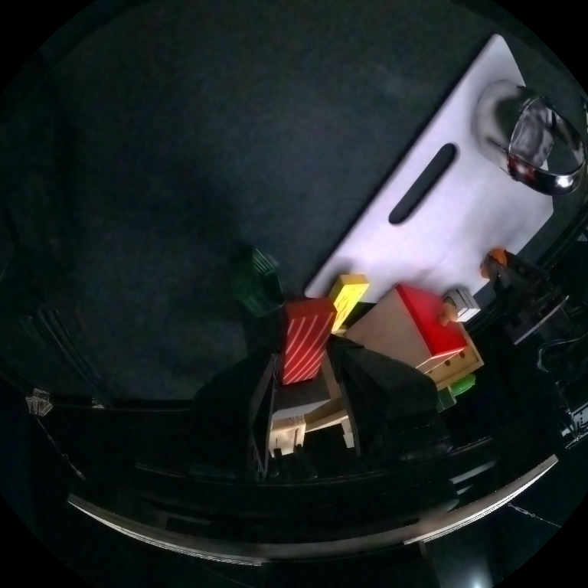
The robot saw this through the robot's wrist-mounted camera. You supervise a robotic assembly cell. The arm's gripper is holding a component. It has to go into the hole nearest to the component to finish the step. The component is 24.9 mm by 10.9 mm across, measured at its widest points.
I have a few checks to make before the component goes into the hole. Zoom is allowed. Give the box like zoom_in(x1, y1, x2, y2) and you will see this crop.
zoom_in(240, 260, 410, 430)
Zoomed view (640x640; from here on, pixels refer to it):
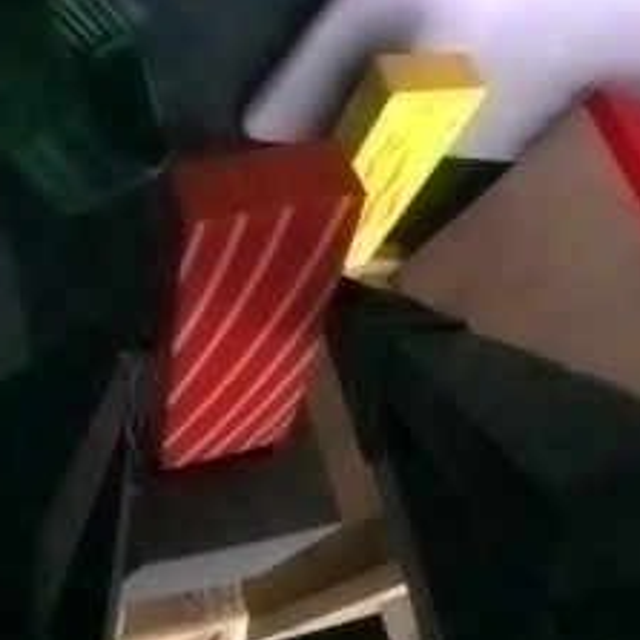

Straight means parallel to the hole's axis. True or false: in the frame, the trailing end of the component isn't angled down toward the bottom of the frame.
True

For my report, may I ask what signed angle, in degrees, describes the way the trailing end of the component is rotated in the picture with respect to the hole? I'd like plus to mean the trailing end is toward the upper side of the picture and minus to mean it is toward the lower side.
+3°

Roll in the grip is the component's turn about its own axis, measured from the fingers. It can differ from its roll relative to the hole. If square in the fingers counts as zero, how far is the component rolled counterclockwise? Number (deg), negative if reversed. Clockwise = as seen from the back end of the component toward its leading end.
14

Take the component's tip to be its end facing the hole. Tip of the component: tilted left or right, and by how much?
Right by 14°

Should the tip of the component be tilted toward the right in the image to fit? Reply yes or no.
no

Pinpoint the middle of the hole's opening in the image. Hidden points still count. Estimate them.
(207, 439)

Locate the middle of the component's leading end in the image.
(216, 431)

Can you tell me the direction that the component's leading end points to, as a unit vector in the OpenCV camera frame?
[-0.07, 0.69, 0.72]

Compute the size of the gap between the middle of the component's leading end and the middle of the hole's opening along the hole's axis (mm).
3.8

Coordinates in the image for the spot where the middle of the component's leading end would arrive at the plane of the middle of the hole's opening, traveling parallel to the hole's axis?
(210, 438)

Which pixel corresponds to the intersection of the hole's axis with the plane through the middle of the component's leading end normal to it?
(214, 432)
